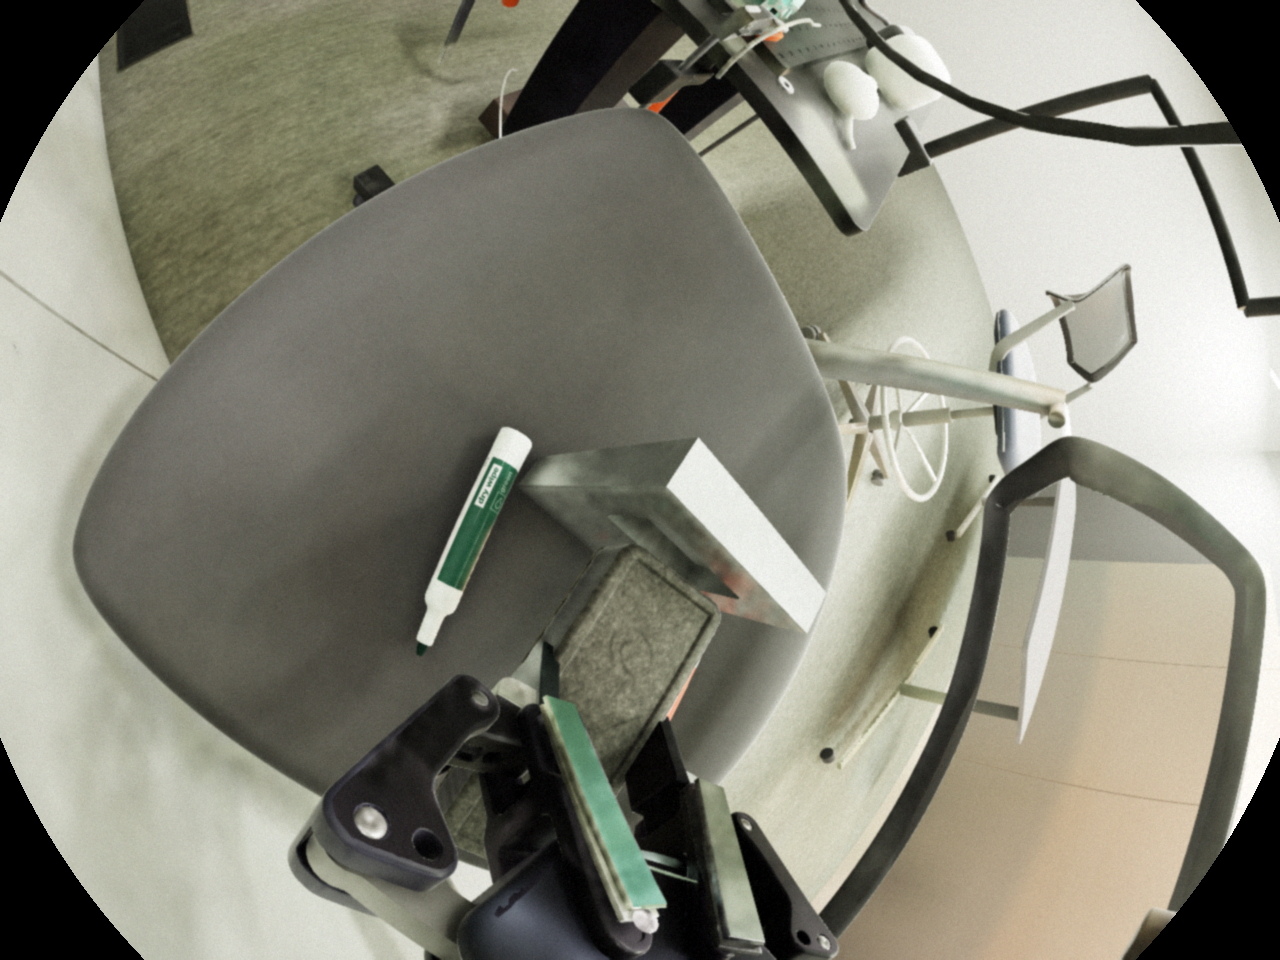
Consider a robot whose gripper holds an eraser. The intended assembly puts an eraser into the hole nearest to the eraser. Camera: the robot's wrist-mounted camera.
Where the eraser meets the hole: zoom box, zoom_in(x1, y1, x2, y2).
zoom_in(560, 490, 840, 770)
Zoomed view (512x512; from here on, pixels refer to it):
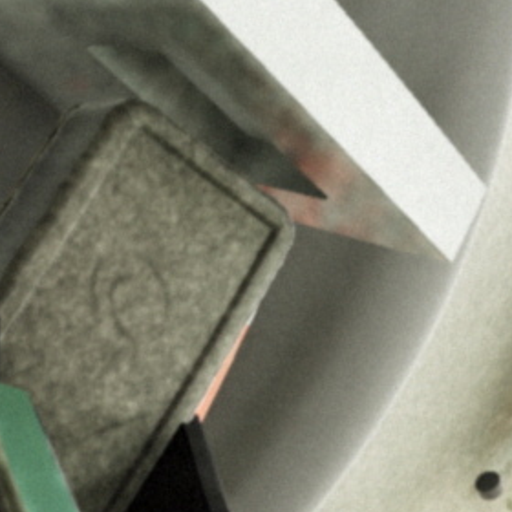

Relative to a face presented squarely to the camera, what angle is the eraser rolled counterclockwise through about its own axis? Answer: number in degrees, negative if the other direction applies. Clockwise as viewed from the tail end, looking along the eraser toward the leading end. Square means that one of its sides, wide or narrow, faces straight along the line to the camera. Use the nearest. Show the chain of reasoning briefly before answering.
Across its leading end, its midline runs from (110, 94) to (259, 208)
Square to the camera, that would run from (100, 102) to (277, 206)
So it's rolled about 25° clockwise
=> -25

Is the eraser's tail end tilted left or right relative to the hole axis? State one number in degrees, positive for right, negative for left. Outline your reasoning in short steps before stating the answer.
Leading end at (188, 154)
50 mm back along its center line: (64, 355)
If it were straight, that would be at (60, 353)
The difference has a component of 4.7 px right
At about 4.93 px/mm, that's 4.7 / 4.93 = 1.0 mm
Its tail end leans asin(1.0 / 50) = 1° that way, so its leading end points left
=> +1

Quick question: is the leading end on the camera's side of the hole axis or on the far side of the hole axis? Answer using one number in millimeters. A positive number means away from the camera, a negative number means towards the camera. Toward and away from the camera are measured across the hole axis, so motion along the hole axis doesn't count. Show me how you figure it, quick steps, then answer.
Leading end at (188, 154), hole at (207, 124)
Gap along the axis ≈ 8.5 mm
Pushed straight in, it lands at (208, 122)
Its miss has a component of 1.9 px towards the camera
Scale that way ≈ 1.25 px/mm
Offset = 1.9 / 1.25 = 1.5 mm
=> -1.5

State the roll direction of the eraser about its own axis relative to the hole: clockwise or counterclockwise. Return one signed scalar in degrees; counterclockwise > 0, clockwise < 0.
+11

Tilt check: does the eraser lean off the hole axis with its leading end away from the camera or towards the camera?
away
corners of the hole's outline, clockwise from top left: (80, 42), (179, 53), (334, 203), (228, 176)
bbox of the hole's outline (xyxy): [80, 42, 334, 203]
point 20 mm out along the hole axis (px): (160, 201)
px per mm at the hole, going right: 4.6
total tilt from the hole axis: 2°
